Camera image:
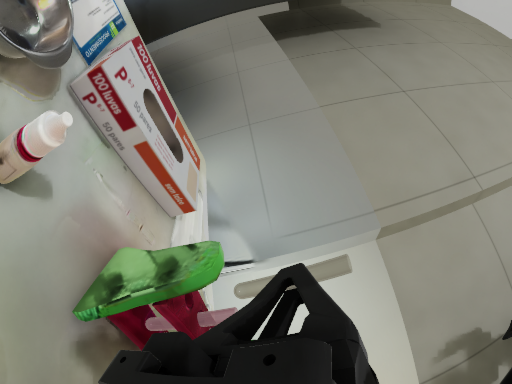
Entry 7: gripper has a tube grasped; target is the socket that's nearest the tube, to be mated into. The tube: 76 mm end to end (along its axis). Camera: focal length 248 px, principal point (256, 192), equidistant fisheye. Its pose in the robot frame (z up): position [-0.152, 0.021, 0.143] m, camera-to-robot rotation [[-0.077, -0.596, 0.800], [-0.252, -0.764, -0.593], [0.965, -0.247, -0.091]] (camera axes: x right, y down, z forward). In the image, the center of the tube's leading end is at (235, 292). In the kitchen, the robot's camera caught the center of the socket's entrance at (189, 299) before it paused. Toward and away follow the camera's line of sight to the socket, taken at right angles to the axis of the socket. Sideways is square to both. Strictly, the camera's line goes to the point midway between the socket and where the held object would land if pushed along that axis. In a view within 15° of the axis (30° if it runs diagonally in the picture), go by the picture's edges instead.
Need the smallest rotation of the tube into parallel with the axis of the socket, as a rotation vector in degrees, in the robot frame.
[17, 9, 0]

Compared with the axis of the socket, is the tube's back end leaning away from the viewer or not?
No

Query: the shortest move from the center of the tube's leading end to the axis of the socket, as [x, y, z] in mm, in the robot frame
[-2.4, 4.1, 0.0]

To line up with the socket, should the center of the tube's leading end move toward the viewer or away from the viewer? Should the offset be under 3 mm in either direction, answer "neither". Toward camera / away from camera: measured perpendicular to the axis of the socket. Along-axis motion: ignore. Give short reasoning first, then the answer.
Leading end at (235, 292), socket at (189, 299)
Gap along the axis ≈ 31.3 mm
Pushed straight in, it lands at (192, 298)
Its miss has a component of 2.9 px away from the viewer
Scale that way ≈ 0.61 px/mm
Offset = 2.9 / 0.61 = 4.8 mm
=> Toward

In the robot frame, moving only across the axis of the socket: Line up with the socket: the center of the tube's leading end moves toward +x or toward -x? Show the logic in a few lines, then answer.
Move toward the bottom of the picture ≈ -0.1 mm, along [-0.85, -0.52, 0.00]
Move away from the viewer ≈ -4.8 mm, along [0.52, -0.85, 0.00]
x: -0.1 × -0.85 + -4.8 × 0.52 = -2.4 mm
=> -x

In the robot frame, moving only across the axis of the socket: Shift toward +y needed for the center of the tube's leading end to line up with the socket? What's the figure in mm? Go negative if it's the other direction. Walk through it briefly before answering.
Move toward the bottom of the picture ≈ -0.1 mm, along [-0.85, -0.52, 0.00]
Move away from the viewer ≈ -4.8 mm, along [0.52, -0.85, 0.00]
y: -0.1 × -0.52 + -4.8 × -0.85 = 4.1 mm
=> +4.1
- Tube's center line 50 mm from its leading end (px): (306, 275)
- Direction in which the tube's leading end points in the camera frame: [-0.85, 0.36, 0.39]
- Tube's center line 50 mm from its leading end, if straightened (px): (310, 276)
